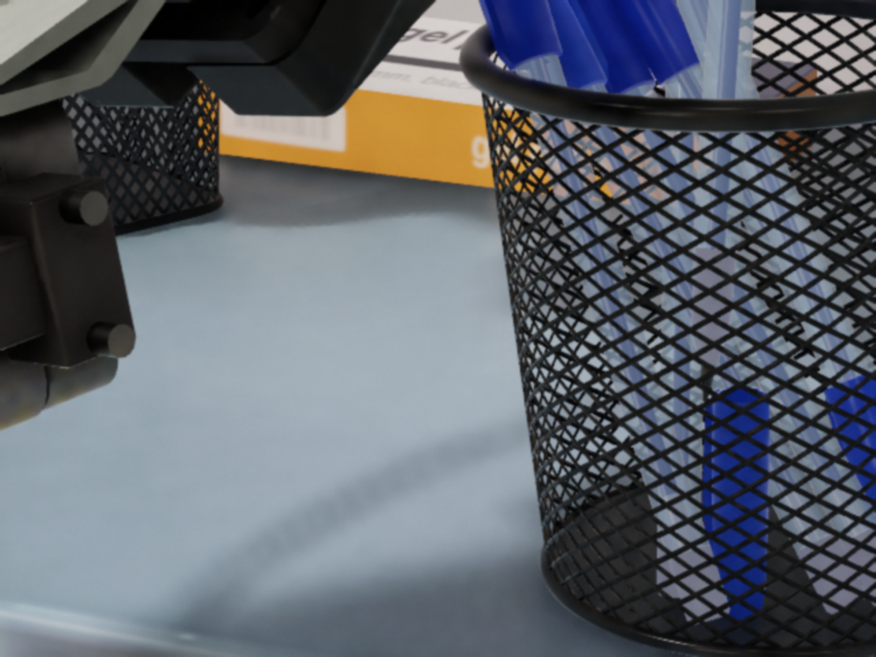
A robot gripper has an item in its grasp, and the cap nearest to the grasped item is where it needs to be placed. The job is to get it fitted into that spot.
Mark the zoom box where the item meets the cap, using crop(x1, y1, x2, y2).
crop(600, 260, 820, 480)
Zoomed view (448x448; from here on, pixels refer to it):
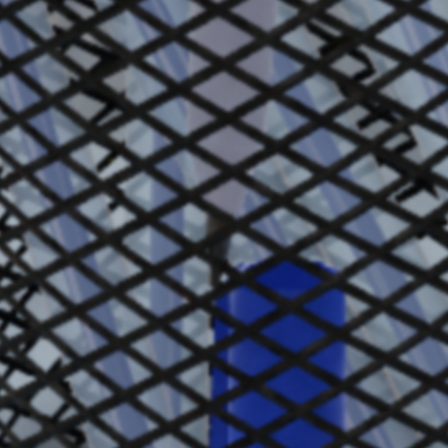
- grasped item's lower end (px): (215, 286)
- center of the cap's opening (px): (288, 275)
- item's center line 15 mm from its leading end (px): (228, 100)
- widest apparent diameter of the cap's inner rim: 94 px
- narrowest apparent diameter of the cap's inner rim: 32 px
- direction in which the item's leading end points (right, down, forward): [-0.06, 1.00, 0.05]
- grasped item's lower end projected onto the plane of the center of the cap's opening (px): (215, 306)
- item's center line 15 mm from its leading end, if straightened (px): (215, 109)

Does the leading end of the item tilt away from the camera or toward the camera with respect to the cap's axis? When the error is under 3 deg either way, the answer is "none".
toward

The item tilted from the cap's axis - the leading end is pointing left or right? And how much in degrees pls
left, 4 deg

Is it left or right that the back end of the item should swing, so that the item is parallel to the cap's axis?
left

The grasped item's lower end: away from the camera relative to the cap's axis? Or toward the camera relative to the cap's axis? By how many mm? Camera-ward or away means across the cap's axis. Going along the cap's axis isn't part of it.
toward, 7.3 mm

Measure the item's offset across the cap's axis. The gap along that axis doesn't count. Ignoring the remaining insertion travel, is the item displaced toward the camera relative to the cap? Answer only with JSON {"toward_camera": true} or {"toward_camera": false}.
{"toward_camera": true}
